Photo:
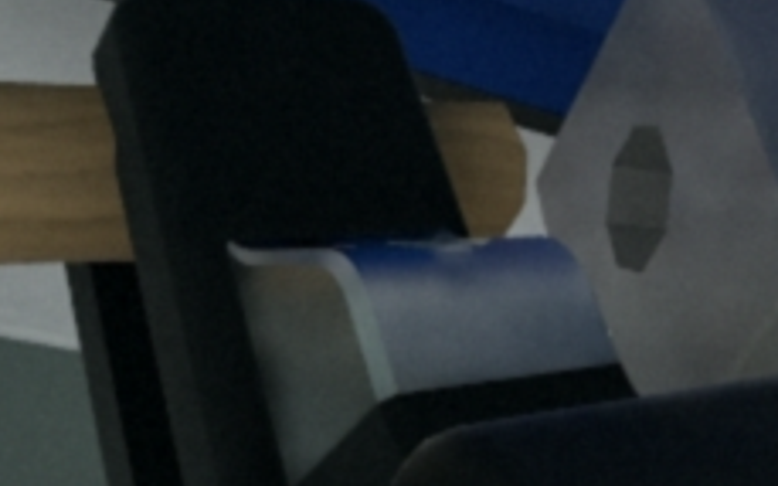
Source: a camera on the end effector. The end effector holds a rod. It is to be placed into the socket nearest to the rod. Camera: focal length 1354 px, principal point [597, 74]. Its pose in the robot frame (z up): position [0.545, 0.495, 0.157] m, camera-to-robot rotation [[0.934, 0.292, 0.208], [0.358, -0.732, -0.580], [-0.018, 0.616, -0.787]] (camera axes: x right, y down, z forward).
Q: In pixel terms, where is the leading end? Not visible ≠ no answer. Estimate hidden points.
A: [491, 173]
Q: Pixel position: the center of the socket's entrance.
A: [637, 198]
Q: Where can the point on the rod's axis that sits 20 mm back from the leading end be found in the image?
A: [269, 172]
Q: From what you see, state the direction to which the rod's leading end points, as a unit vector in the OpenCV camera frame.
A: [0.80, 0.05, 0.60]
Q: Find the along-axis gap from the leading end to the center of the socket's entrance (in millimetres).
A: 15.2
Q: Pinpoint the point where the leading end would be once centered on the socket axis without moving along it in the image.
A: [479, 180]
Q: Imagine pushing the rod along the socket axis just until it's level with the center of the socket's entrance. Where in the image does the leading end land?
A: [653, 192]
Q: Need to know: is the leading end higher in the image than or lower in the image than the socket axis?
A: higher
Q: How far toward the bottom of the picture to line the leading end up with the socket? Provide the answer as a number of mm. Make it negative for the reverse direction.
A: 0.7
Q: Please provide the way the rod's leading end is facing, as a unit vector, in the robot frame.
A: [0.88, -0.10, -0.46]
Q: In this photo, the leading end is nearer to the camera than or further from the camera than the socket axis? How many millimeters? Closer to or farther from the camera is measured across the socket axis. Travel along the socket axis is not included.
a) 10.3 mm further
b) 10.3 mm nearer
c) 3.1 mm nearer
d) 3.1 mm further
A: c
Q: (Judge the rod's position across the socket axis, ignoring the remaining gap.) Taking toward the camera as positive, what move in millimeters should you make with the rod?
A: -3.1 mm
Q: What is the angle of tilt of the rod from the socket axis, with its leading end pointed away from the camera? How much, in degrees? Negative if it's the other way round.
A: 14
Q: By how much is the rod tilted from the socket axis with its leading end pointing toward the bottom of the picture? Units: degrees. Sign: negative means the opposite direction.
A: -5
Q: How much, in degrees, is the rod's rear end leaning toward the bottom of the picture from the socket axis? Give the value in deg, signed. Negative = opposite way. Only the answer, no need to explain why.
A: 5
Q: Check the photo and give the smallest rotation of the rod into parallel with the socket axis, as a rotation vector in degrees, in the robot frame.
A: [1, -14, 6]
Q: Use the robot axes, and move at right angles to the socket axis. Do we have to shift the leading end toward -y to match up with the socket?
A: yes
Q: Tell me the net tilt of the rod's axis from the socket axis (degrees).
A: 15
